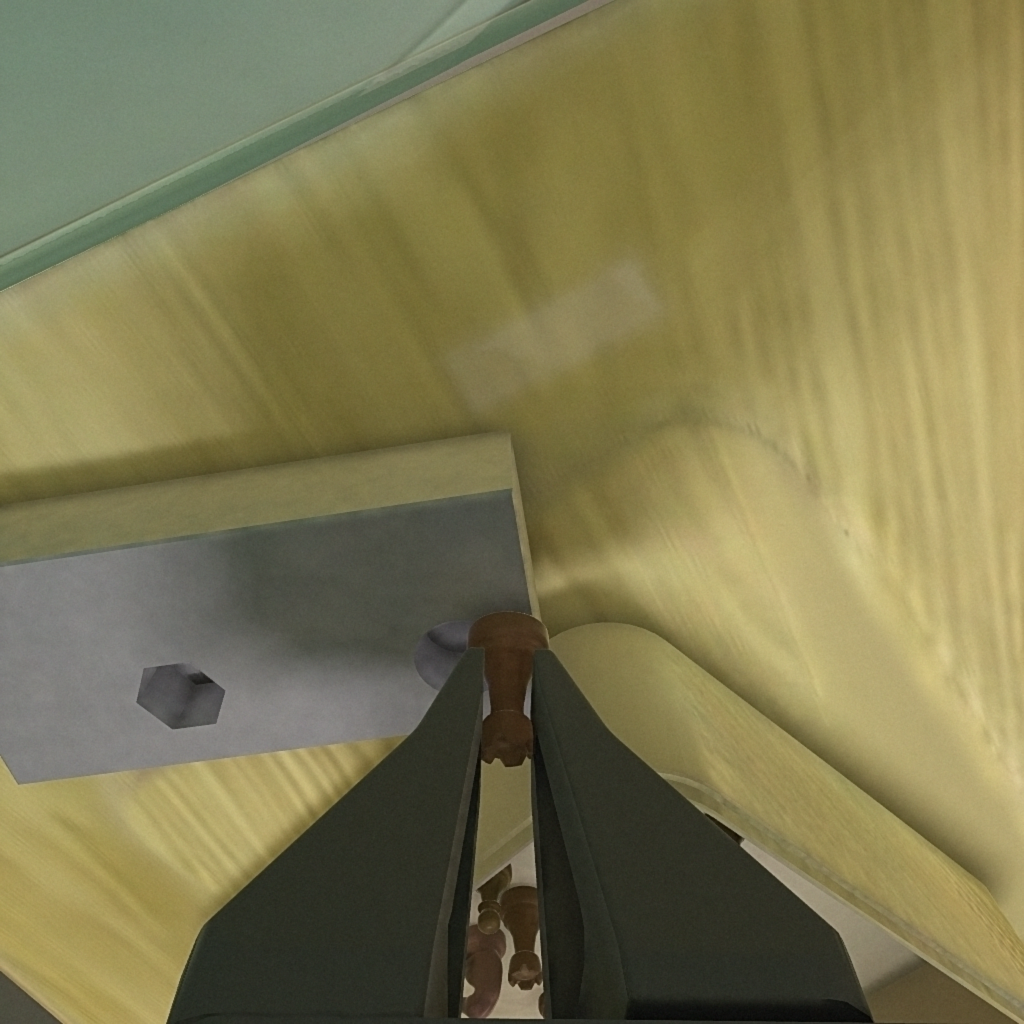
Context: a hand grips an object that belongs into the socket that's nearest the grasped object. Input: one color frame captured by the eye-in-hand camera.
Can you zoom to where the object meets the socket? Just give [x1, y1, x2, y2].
[280, 470, 620, 810]
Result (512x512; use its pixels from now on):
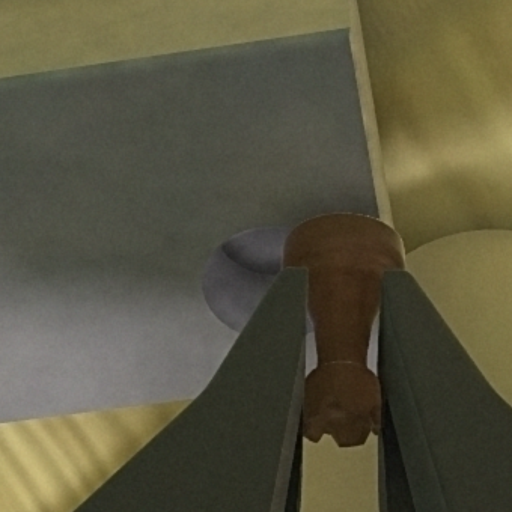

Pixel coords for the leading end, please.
(343, 247)

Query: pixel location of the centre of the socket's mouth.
(273, 284)

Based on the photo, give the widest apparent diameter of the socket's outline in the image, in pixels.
142

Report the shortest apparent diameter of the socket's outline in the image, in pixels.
113

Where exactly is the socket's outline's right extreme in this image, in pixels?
(344, 286)

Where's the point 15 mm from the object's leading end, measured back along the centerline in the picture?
(342, 353)

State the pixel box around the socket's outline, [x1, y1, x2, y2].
[202, 226, 344, 340]

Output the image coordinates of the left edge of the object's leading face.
(282, 246)

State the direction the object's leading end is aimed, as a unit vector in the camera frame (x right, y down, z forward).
[0.00, -0.72, 0.69]

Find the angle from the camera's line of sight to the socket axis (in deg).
38

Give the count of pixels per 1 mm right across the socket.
7.3

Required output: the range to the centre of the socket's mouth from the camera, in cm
16.3 cm

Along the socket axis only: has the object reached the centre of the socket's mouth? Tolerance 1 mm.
no

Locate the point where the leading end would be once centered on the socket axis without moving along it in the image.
(271, 322)

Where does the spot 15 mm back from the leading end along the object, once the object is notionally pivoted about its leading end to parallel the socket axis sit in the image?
(345, 325)

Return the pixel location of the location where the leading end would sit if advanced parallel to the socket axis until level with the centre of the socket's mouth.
(342, 211)

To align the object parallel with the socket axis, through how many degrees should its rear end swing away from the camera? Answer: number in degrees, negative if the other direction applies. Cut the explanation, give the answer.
-19

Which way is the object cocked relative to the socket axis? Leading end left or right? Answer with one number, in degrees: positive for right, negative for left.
0

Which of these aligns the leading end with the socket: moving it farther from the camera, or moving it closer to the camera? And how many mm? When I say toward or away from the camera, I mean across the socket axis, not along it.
12 mm farther
